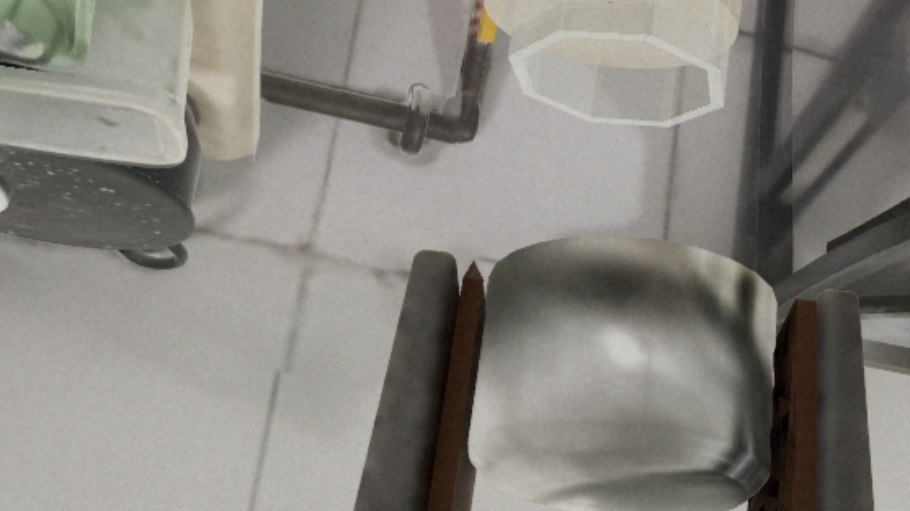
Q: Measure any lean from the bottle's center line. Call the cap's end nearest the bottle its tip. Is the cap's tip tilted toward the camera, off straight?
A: No.
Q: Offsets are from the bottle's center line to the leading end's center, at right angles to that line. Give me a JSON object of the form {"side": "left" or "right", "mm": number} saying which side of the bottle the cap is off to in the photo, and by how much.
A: {"side": "right", "mm": 4.0}
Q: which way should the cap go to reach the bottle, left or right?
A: left
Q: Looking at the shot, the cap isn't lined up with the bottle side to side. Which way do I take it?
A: Left
